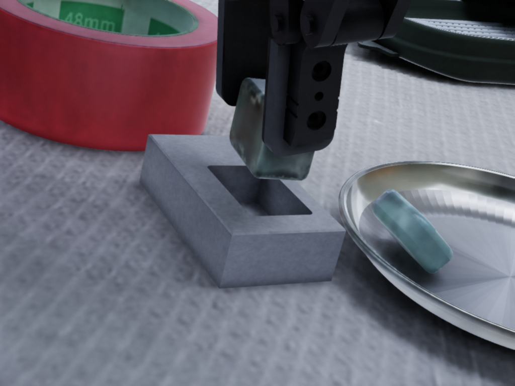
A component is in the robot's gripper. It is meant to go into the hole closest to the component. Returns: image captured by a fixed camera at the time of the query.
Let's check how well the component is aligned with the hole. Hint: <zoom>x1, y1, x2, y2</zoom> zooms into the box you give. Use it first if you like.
<zoom>180, 60, 400, 280</zoom>
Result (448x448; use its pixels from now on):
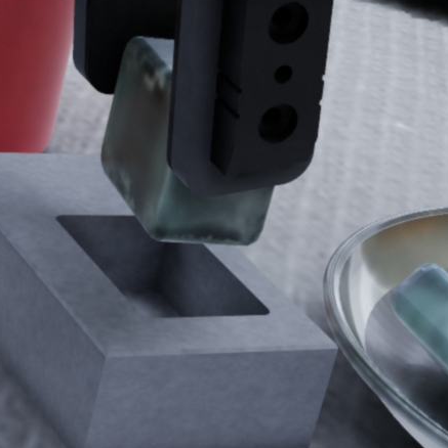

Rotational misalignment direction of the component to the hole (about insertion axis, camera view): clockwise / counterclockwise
clockwise

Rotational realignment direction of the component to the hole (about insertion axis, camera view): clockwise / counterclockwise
counterclockwise

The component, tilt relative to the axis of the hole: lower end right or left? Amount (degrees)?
0 degrees

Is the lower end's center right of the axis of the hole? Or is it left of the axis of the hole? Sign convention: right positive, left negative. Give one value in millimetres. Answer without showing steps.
+0.1

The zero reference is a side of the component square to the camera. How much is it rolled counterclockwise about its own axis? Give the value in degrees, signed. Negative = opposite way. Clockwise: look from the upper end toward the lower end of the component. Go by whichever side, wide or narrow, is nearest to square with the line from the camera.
+26
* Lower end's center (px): (174,209)
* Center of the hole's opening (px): (160,263)
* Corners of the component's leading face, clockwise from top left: (96,168), (194,175), (256,252), (152,246)
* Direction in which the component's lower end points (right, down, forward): [-0.22, 0.88, 0.42]
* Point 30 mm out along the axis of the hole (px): (201,98)
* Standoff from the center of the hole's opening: 10.3 mm
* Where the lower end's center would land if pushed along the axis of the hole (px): (160,264)
